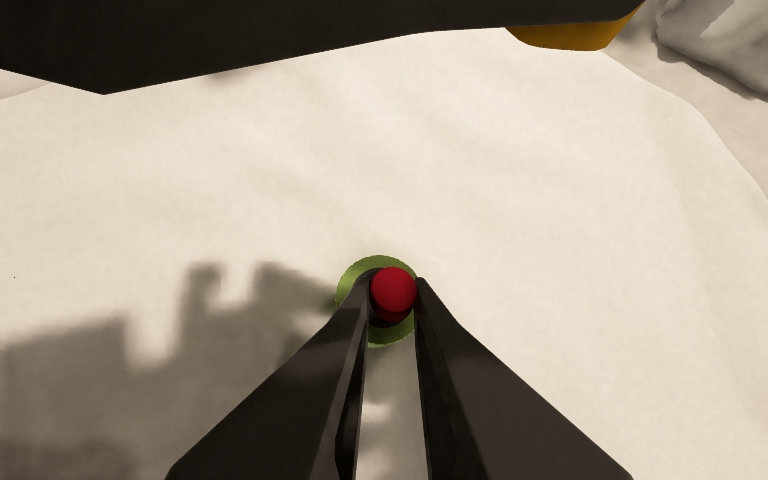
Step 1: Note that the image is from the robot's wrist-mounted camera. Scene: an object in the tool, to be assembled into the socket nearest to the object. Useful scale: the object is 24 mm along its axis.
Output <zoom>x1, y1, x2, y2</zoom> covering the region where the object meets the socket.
<zoom>340, 220, 480, 360</zoom>
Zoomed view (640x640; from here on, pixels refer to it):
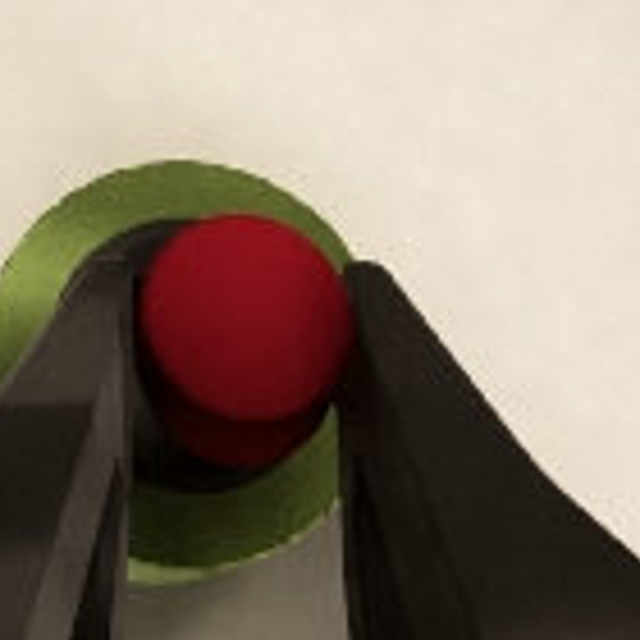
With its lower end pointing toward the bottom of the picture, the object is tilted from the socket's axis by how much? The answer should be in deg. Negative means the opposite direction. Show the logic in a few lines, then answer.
Lower end at [235, 359]
20 mm back along its center line: [265, 328]
If it were straight, that would be at [276, 306]
The difference has a component of 21.3 px toward the bottom of the picture
At about 13.78 px/mm, that's 21.3 / 13.78 = 1.5 mm
Its upper end leans asin(1.5 / 20) = 4° that way, so its lower end points toward the top of the picture
Answer: -4
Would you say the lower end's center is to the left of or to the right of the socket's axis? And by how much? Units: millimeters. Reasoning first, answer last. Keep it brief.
Lower end at [235, 359], socket at [188, 353]
Gap along the axis ≈ 3.6 mm
Pushed straight in, it lands at [229, 367]
Its miss has a component of 41.5 px to the right
Scale that way ≈ 11.28 px/mm
Offset = 41.5 / 11.28 = 3.7 mm
Answer: right, 3.7 mm
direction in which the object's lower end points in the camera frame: [-0.08, 0.30, 0.95]
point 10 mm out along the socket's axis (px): [202, 329]
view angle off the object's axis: 9 degrees
